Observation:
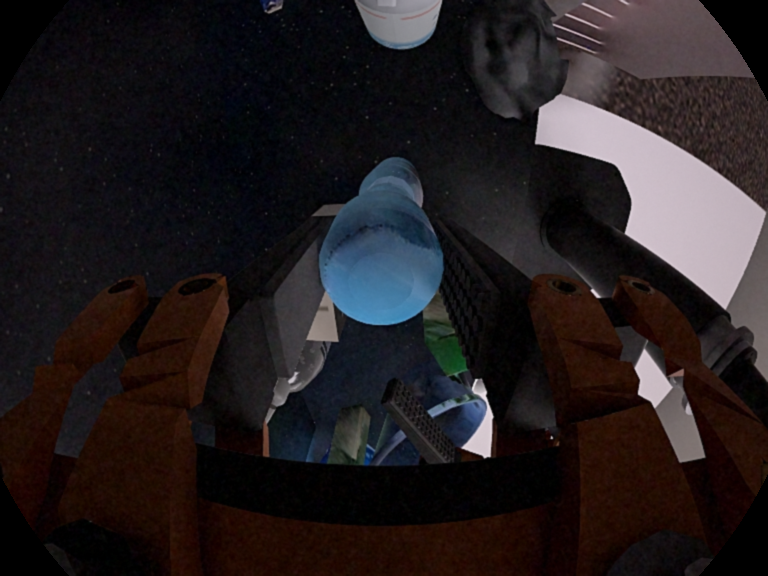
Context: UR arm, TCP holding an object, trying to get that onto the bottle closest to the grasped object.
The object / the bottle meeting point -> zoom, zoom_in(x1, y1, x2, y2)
zoom_in(270, 140, 470, 340)
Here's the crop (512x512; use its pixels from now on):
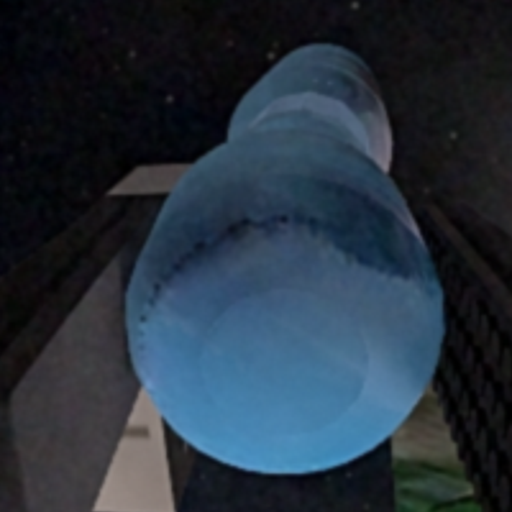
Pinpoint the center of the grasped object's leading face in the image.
(285, 257)
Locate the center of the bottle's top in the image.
(299, 180)
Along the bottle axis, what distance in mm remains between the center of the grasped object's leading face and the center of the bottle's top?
Can't tell exactly when looking along the axis: about 54 to 72 mm. A side view would settle it.
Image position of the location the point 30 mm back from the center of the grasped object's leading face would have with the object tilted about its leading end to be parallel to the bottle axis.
(261, 350)
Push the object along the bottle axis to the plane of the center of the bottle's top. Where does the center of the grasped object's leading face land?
(309, 164)
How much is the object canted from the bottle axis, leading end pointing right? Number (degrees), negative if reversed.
-5
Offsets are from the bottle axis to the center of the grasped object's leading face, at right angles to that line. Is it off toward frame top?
Yes
